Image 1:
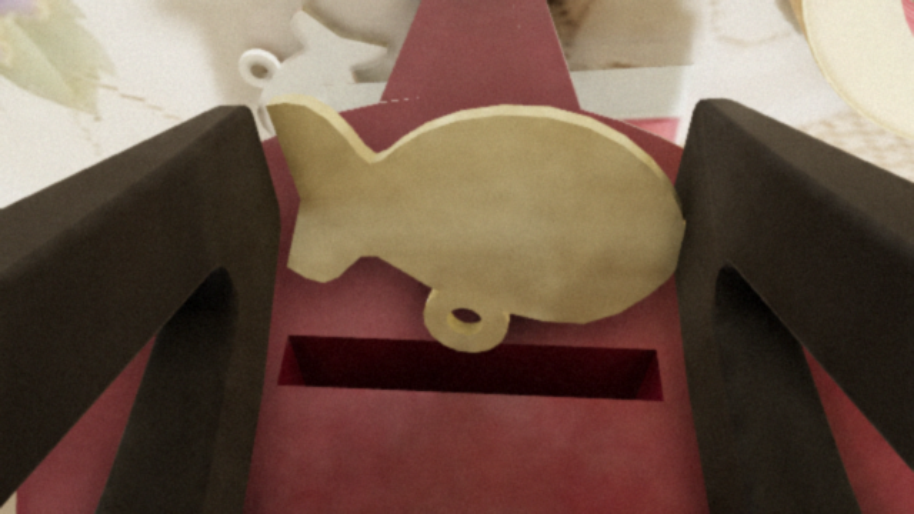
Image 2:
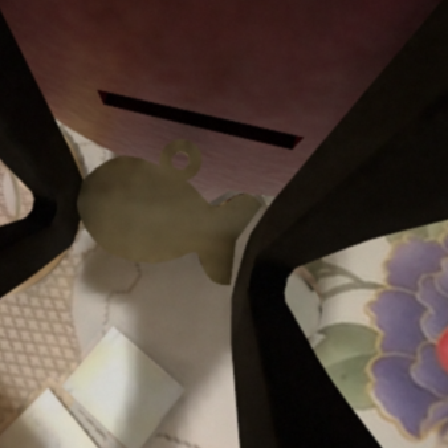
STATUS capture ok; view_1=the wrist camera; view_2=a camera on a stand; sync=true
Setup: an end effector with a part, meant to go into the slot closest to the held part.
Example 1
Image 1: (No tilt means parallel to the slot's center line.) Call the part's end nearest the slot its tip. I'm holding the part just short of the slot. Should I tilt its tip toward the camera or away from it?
Away from the camera.
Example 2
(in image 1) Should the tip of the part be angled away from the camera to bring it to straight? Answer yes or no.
yes
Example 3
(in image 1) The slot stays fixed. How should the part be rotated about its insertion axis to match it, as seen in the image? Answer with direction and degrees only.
counterclockwise 9 degrees
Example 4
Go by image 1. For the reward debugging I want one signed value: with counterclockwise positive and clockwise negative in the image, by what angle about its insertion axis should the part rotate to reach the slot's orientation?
9°
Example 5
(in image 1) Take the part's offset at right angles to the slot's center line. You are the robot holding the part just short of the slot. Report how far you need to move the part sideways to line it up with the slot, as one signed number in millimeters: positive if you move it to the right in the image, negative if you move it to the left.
+1 mm
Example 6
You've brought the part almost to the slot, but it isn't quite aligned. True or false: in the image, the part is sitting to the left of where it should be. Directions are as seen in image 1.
True
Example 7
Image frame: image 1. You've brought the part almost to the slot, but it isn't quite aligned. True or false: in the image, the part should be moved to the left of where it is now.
False
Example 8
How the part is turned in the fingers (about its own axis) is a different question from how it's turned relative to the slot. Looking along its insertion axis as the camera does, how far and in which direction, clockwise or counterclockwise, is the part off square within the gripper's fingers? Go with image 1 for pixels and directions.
It's 10° clockwise off square in the fingers.
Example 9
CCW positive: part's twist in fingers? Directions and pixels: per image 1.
-10°
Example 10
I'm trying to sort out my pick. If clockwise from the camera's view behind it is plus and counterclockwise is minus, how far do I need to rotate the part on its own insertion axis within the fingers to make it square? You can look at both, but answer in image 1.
-10°
